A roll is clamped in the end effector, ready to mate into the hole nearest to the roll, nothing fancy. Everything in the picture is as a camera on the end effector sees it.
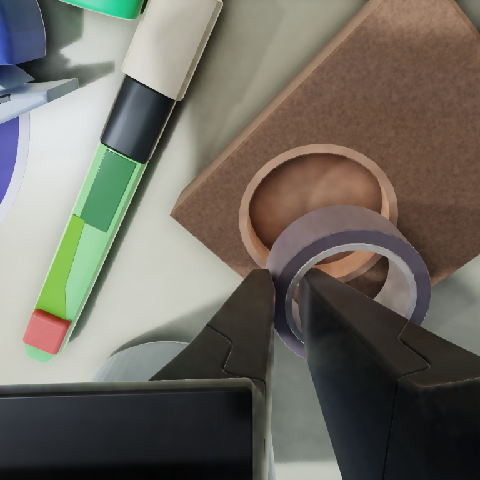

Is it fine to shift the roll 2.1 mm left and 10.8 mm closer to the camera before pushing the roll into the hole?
Not yet. Tilt the roll's rear end 6° left, pivoting on its leading end. Then make that move, and slide it straight in.
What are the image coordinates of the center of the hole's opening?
[317, 221]
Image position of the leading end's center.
[336, 271]
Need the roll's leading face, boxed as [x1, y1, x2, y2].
[265, 204, 408, 331]
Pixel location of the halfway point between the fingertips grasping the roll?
[279, 289]
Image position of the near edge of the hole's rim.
[302, 154]
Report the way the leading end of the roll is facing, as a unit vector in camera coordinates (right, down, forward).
[-0.03, -0.41, 0.91]
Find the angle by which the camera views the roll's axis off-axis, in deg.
31°
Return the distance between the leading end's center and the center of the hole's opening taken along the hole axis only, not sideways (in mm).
9.3 mm
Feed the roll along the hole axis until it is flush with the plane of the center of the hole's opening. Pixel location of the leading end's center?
[332, 254]
